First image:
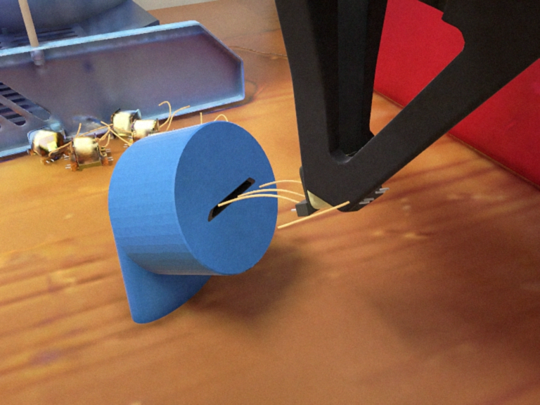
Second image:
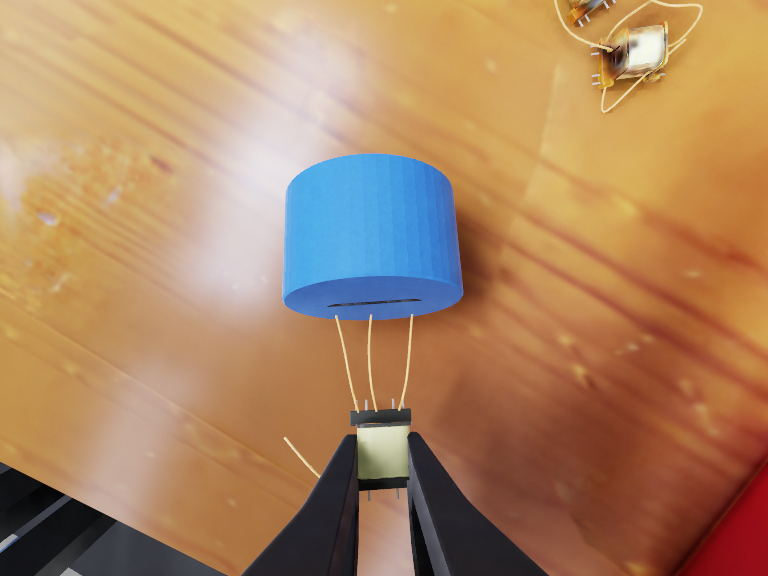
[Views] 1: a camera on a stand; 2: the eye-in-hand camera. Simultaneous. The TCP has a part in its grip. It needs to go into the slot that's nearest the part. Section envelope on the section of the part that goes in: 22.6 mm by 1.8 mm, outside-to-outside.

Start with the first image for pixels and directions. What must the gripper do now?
Twist the part 12.6° counterclockwise, as seen from its tail end. Then push it straight in.
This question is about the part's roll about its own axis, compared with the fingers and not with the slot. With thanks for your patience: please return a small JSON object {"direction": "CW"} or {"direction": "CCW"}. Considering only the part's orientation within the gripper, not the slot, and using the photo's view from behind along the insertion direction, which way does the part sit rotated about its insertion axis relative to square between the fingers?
{"direction": "CW"}
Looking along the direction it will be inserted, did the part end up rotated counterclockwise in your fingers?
No
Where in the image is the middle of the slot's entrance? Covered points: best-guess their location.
[231, 197]
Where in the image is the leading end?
[240, 195]
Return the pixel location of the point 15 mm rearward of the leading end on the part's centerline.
[275, 190]
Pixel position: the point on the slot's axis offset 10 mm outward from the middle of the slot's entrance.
[254, 194]
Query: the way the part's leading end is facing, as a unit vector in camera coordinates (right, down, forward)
[-0.78, 0.10, 0.62]
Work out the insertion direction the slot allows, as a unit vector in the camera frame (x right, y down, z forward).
[-0.78, 0.07, 0.62]
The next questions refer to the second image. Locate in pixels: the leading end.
[374, 314]
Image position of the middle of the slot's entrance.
[373, 302]
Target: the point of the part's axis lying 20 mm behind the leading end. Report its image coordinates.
[377, 386]
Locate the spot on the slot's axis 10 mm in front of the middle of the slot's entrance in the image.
[374, 336]
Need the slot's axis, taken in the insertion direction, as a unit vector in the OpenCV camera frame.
[-0.04, -0.96, 0.28]
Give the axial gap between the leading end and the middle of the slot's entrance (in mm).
4
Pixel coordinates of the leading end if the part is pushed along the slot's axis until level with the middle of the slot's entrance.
[374, 302]
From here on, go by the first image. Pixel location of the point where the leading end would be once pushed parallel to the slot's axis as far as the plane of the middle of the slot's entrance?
[231, 196]
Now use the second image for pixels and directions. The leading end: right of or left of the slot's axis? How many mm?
0 mm
